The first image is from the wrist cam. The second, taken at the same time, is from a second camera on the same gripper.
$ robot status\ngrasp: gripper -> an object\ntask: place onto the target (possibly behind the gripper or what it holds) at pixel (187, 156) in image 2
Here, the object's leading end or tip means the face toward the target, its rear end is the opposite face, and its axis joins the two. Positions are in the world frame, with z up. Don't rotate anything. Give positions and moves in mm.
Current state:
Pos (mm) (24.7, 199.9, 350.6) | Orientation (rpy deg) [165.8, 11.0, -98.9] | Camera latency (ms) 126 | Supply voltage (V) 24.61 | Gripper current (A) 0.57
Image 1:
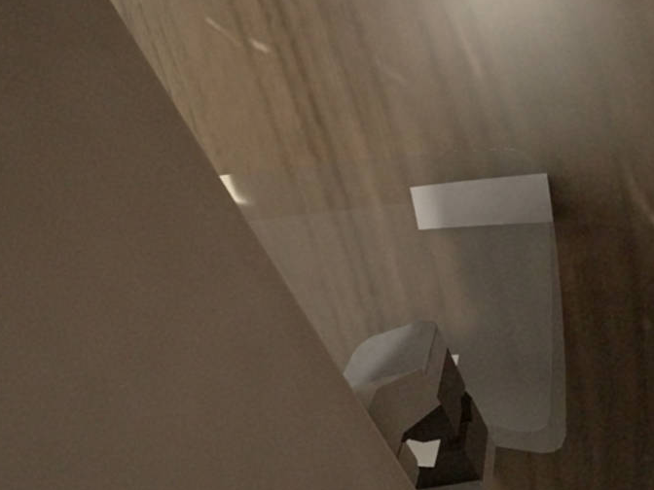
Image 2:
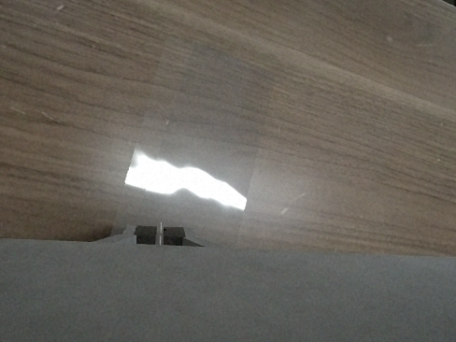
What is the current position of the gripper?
(24.7, 199.9, 350.6)
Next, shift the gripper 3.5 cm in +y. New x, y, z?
(24.7, 234.9, 350.6)
